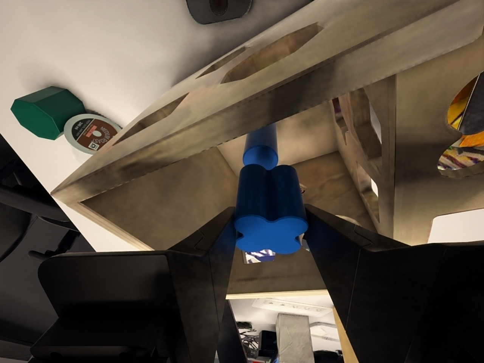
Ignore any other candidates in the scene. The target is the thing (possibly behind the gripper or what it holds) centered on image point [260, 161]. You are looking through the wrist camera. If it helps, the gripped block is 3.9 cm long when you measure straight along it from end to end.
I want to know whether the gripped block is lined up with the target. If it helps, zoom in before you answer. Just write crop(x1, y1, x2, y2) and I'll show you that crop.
crop(180, 100, 330, 250)
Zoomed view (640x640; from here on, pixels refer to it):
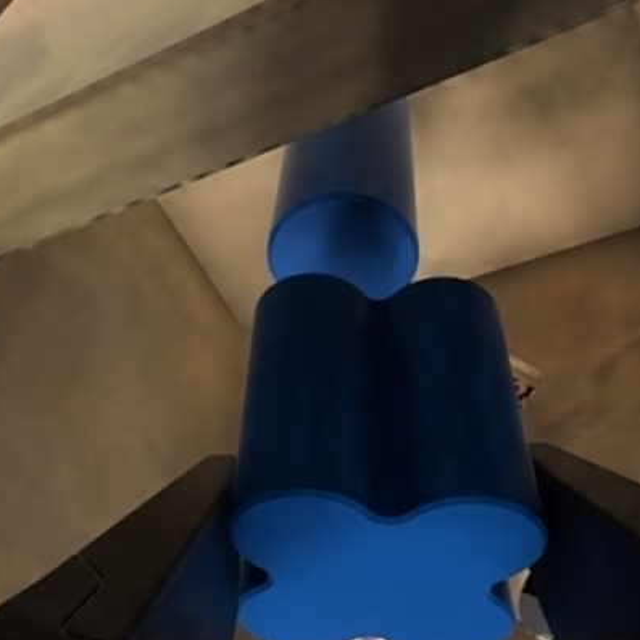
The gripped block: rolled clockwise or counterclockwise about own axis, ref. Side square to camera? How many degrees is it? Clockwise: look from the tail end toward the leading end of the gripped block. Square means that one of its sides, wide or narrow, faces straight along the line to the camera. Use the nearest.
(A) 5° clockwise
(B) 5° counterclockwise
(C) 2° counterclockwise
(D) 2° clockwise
A
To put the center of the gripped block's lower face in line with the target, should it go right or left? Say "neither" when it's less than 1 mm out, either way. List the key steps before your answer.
Leading end at (370, 363), target at (342, 260)
Gap along the axis ≈ 31.1 mm
Pushed straight on, it lands at (371, 247)
Its miss has a component of 28.9 px right
Scale that way ≈ 5.34 px/mm
Offset = 28.9 / 5.34 = 5.4 mm
Answer: Left
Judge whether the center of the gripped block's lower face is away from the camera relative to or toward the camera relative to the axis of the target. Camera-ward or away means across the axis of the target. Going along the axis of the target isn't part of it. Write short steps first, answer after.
Leading end at (370, 363), target at (342, 260)
Gap along the axis ≈ 31.1 mm
Pushed straight on, it lands at (371, 247)
Its miss has a component of 13.8 px toward the camera
Scale that way ≈ 4.31 px/mm
Offset = 13.8 / 4.31 = 3.2 mm
Answer: Toward
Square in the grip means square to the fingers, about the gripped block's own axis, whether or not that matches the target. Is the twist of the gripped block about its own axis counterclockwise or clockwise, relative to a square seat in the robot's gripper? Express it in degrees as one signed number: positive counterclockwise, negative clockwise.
-3
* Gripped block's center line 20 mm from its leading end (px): (374, 462)
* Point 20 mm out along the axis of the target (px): (338, 330)
